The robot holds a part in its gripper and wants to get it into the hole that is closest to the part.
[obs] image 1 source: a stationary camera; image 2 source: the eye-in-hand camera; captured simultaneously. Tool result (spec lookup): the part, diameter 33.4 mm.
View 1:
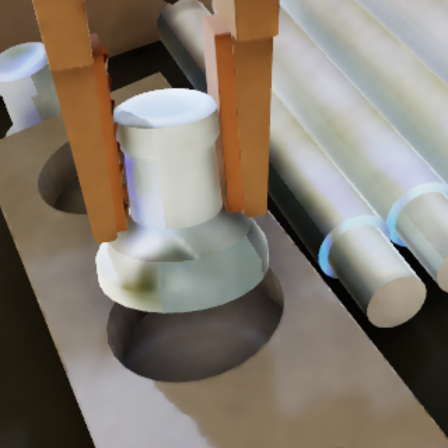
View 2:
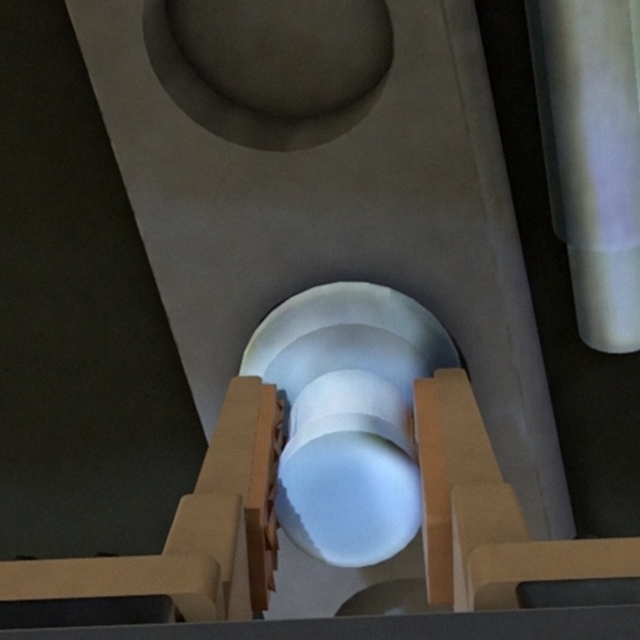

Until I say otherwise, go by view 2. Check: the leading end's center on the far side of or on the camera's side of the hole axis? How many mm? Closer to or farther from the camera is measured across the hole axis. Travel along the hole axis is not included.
Camera's side, 4.8 mm
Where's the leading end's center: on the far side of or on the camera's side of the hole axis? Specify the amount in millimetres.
Camera's side, 4.8 mm
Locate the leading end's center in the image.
(350, 386)
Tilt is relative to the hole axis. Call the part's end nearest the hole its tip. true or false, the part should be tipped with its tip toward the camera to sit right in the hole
true
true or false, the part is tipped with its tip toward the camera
false
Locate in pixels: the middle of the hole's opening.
(356, 381)
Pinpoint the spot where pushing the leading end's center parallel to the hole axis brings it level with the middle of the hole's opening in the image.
(359, 356)
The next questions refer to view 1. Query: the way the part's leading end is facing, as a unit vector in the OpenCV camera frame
[0.11, 0.88, 0.47]
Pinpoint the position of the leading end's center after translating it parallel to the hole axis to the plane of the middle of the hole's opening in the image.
(192, 294)
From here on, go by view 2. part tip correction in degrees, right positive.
7
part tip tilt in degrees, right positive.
-7
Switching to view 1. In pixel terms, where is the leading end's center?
(183, 267)
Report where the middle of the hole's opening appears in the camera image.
(193, 311)
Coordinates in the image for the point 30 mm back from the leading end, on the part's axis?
(166, 124)
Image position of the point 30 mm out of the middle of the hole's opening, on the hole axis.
(154, 196)
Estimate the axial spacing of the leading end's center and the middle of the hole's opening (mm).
7.7 mm
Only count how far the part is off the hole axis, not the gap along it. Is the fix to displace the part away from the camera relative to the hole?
No
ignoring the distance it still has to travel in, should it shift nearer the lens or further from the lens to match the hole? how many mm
nearer the lens, 4.8 mm
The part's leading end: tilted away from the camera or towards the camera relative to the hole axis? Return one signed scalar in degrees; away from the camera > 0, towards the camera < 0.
-12
